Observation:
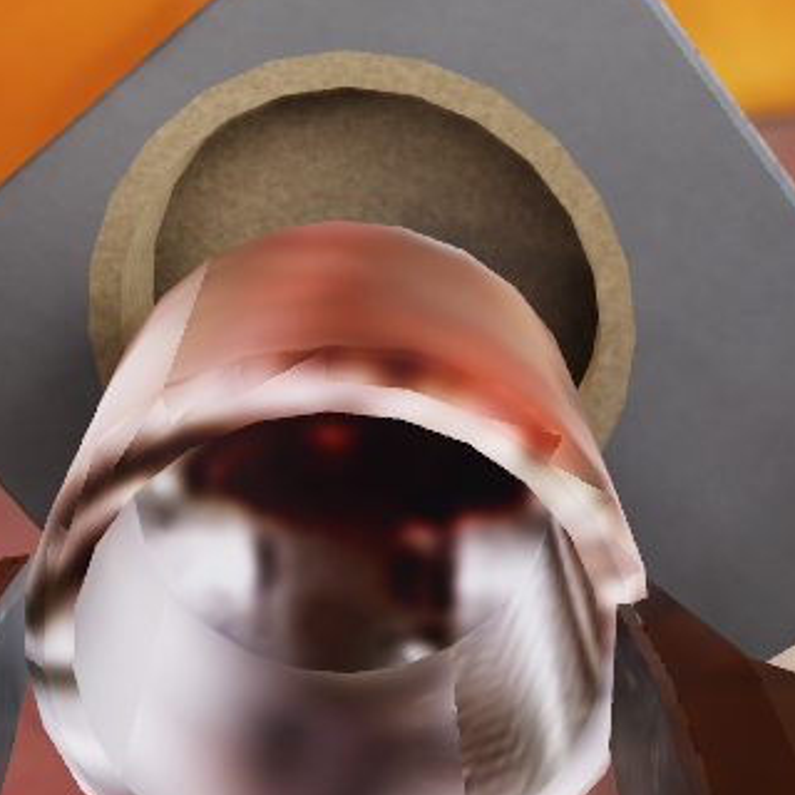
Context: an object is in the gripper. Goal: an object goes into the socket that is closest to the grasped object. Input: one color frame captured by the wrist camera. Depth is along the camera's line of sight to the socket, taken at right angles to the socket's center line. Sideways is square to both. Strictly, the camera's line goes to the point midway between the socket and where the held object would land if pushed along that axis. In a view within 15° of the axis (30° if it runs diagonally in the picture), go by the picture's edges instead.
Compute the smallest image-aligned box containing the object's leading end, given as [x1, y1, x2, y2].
[104, 220, 583, 666]
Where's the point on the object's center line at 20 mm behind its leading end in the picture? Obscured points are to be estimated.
[343, 531]
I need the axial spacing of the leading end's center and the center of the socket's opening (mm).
7.5
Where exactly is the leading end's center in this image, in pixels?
[344, 456]
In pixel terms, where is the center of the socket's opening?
[355, 333]
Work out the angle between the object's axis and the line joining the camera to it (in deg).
22
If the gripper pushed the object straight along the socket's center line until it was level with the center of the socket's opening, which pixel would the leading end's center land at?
[354, 432]
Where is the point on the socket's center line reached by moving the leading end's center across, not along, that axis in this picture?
[345, 353]
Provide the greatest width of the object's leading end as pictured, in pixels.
480
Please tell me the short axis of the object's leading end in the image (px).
443
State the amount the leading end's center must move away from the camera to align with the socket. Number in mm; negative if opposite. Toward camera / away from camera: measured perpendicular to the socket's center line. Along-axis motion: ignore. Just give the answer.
-11.0
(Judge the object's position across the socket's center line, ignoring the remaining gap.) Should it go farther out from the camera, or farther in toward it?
Farther in toward the camera, 11.0 mm.
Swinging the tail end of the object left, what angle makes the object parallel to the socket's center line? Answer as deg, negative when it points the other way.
8
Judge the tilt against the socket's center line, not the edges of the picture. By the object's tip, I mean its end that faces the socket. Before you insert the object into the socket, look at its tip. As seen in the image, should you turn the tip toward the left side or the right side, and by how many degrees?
The right side, 8 degrees
